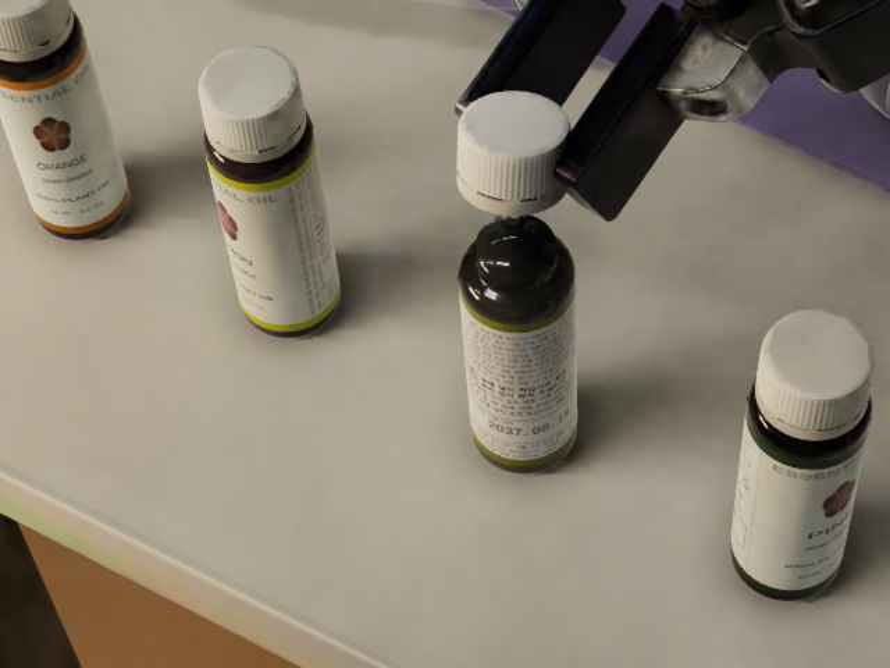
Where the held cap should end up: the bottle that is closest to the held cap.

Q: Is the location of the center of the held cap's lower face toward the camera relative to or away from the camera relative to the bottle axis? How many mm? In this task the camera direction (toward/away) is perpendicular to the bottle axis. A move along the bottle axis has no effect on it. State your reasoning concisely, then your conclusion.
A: Bottom at x=512, y=180, bottle at x=515, y=245
Gap along the axis ≈ 20.9 mm
Pushed straight on, it lands at x=515, y=246
Its miss has a component of 1.7 px toward the camera
Scale that way ≈ 4.06 px/mm
Offset = 1.7 / 4.06 = 0.4 mm
So: Toward, 0.4 mm
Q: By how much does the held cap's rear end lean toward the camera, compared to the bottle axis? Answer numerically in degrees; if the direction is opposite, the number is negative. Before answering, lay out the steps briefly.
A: If it were straight, the held cap would be seen about 39° from end-on
It's seen about 51° from end-on
Its rear end leans 51 - 39 = 12° away from the camera, so its bottom points toward the camera
So: -12
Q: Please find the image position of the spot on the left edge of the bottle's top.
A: x=474, y=247
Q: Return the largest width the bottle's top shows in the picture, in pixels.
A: 81 px
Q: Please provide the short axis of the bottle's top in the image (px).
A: 65 px
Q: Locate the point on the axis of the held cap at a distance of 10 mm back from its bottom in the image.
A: x=514, y=138
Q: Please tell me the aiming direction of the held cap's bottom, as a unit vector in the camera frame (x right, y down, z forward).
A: [0.00, 0.73, 0.69]
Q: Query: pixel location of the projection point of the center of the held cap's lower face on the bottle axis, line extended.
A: x=512, y=178
